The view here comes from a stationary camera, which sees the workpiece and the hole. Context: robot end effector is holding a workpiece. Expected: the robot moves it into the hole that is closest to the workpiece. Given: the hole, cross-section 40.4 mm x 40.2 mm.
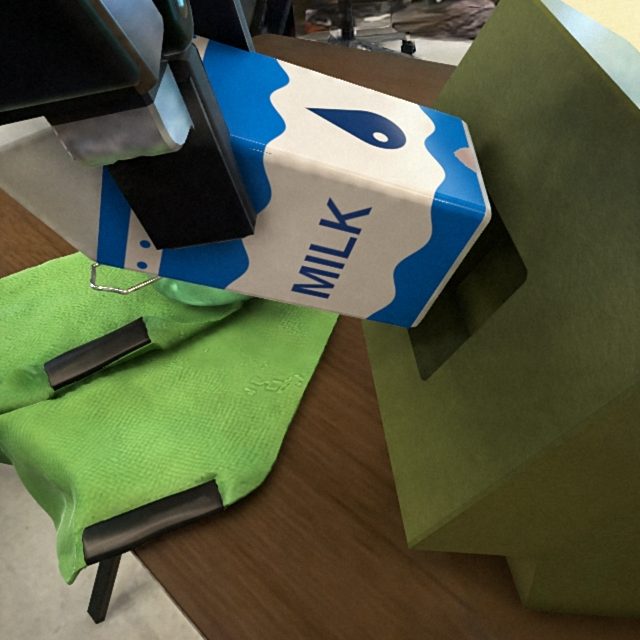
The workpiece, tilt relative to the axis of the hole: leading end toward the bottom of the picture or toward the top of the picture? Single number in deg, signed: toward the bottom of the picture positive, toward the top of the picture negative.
-3
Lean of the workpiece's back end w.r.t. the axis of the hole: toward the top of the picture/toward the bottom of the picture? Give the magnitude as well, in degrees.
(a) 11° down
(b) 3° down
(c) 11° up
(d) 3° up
b
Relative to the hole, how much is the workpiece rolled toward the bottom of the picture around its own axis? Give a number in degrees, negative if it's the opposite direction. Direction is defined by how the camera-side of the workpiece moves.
2
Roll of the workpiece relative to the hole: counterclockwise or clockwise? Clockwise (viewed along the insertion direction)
Clockwise
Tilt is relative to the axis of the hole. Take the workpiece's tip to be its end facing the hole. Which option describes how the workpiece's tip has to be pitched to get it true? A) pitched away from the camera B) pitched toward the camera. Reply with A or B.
A
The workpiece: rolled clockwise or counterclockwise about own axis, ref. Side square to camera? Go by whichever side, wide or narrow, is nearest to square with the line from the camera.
Clockwise
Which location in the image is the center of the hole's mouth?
[448, 274]
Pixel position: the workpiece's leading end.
[444, 225]
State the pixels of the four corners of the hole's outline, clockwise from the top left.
[474, 163], [530, 276], [422, 384], [391, 272]
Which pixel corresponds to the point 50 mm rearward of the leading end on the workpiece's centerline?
[245, 173]
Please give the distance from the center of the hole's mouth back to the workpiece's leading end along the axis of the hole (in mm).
4 mm
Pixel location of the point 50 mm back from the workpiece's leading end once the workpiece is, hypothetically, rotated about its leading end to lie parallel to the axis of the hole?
[254, 160]
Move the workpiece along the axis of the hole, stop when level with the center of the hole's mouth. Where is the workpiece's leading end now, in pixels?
[459, 230]
